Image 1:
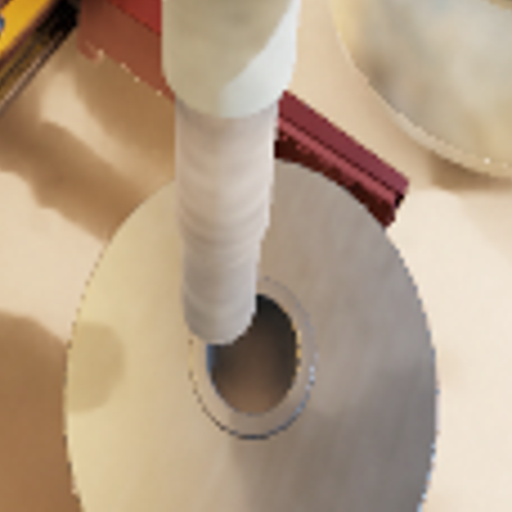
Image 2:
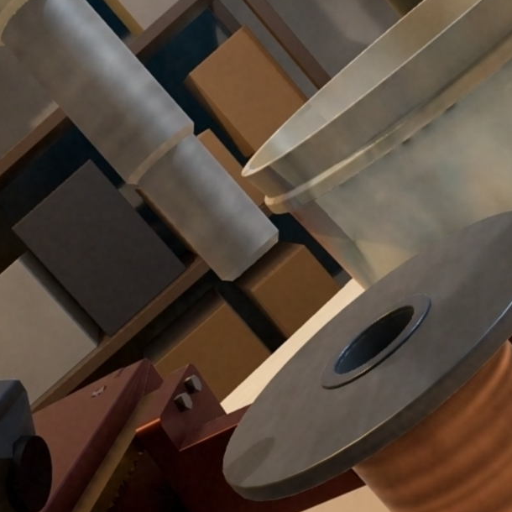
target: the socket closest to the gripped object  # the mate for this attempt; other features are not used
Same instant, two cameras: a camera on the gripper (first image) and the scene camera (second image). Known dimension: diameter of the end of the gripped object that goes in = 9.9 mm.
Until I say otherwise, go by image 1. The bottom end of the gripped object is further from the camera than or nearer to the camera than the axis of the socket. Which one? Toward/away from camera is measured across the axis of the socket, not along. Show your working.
Image 1: leading end at [218, 304], socket at [252, 350]
Image 2: leading end at [255, 261], socket at [373, 339]
Let g be the gap along the axis, d the offset away from image 1's camera, and s the offset to the right in image 1
s ≈ -5.3 mm
In image 1 it looks 4.1 mm out along the axis: 0.33 g + 0.94 d + 0.05 s = 4.1
In image 2 it looks 17.8 mm out along the axis: 0.96 g + 0.27 d + 0.03 s = 17.8
Solving: g = 19.3 mm, d = -2.1 mm
Answer: Nearer
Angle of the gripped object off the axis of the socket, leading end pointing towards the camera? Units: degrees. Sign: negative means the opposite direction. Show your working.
Leading end at [218, 304]
30 mm back along its center line: [224, 148]
If it were straight, that would be at [221, 181]
The difference has a component of 34.2 px further from the camera
At about 9.02 px/mm, that's 34.2 / 9.02 = 3.8 mm
Its back end leans asin(3.8 / 30) = 7° that way, so its leading end points nearer to the camera
Answer: 7
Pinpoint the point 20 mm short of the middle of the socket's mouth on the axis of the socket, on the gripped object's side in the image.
[257, 284]
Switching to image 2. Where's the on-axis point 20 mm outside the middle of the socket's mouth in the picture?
[278, 229]
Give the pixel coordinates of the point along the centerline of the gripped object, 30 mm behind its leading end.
[105, 91]
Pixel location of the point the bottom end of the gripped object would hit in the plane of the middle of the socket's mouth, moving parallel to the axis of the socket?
[348, 367]
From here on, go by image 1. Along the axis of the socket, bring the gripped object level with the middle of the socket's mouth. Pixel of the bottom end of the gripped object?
[216, 367]
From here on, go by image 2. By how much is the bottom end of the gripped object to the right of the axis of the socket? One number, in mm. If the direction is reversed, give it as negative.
-5.0
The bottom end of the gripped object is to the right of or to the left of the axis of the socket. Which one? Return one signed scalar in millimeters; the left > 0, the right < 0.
5.0
